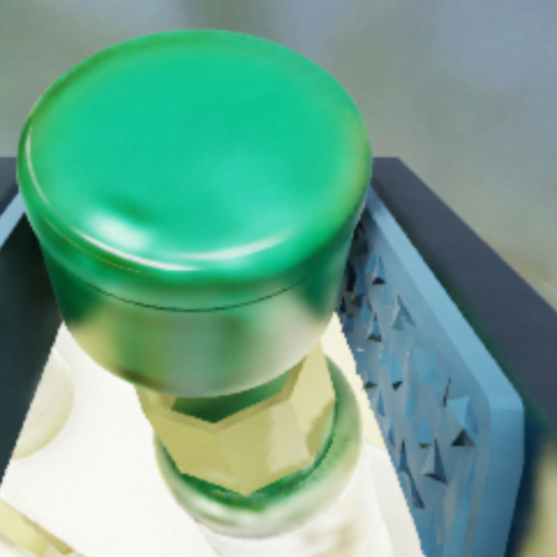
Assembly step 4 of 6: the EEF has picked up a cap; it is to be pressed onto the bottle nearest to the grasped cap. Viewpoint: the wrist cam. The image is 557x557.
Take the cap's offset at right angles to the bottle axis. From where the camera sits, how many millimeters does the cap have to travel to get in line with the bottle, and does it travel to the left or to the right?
1.5 mm, to the left
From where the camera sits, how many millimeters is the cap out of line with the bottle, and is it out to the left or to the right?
1.5 mm, to the right
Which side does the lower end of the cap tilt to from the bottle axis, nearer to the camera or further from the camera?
Further
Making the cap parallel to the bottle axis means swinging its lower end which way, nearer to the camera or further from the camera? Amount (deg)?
9° nearer
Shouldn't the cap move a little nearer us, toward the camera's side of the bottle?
No
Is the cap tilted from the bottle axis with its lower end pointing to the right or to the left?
Left
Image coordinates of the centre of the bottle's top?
[216, 339]
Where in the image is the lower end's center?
[196, 267]
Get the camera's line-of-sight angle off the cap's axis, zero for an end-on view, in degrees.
35
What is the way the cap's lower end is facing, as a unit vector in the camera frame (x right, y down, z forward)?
[0.03, 0.65, 0.76]
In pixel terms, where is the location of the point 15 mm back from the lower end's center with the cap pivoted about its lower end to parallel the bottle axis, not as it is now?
[159, 181]
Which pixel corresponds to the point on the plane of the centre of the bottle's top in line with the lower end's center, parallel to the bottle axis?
[234, 356]
